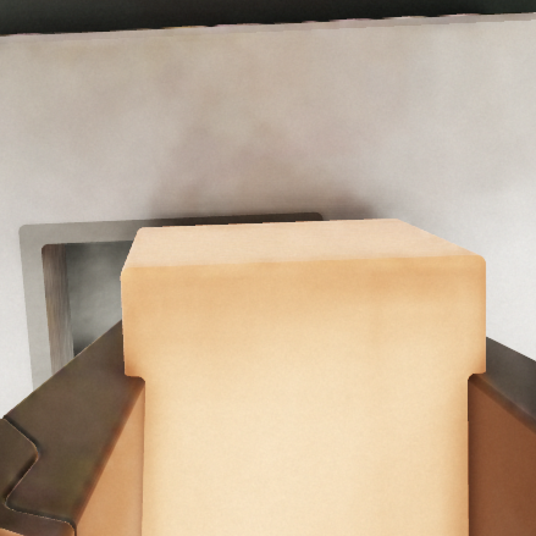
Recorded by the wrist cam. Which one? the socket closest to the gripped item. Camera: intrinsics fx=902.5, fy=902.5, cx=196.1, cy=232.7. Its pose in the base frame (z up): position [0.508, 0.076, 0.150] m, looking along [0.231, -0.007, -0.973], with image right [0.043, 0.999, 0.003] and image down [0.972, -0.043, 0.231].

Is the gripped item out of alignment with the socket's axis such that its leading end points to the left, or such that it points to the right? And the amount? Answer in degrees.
1 degree left
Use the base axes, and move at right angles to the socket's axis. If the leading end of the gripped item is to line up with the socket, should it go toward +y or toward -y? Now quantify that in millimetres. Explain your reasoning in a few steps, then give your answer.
Move to the right ≈ -13.1 mm, along [-0.05, 1.00, 0.00]
Move further from the camera ≈ 2.1 mm, along [1.00, 0.05, 0.00]
y: -13.1 × 1.0 + 2.1 × 0.05 = -13.0 mm
Answer: 13.0 mm -y
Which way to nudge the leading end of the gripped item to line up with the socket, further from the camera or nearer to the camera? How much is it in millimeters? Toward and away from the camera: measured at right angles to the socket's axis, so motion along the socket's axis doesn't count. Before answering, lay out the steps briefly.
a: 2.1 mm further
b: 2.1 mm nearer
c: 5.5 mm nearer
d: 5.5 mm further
Leading end at (272,350), socket at (178,361)
Gap along the axis ≈ 4.5 mm
Pushed straight in, it lands at (269,338)
Its miss has a component of 14.3 px nearer to the camera
Scale that way ≈ 6.7 px/mm
Offset = 14.3 / 6.7 = 2.1 mm
Answer: a
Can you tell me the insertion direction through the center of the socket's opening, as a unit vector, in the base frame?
[0.00, 0.00, -1.00]
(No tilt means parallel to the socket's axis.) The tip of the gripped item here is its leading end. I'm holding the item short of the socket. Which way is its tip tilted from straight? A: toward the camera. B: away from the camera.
B
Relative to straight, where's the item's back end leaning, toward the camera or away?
It's leaning toward the camera.
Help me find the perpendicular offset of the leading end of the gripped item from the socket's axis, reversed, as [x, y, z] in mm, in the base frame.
[2.8, -13.0, 0.0]
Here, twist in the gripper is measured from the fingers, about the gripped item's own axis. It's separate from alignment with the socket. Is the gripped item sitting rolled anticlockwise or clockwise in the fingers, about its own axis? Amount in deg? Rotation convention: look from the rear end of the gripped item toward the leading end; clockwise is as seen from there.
2 degrees anticlockwise
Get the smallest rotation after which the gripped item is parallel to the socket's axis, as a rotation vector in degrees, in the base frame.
[1, 6, 0]
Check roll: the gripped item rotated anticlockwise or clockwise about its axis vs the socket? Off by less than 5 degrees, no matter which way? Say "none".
none
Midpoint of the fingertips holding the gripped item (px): (266,352)
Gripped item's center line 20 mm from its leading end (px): (290,393)
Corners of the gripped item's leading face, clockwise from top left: (137,227), (400,217), (402,468), (147,478)
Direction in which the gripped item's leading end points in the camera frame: [-0.02, -0.12, 0.99]
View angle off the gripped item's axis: 15 degrees
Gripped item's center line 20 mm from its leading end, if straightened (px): (287,412)
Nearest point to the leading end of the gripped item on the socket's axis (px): (177,373)
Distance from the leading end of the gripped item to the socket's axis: 13.3 mm
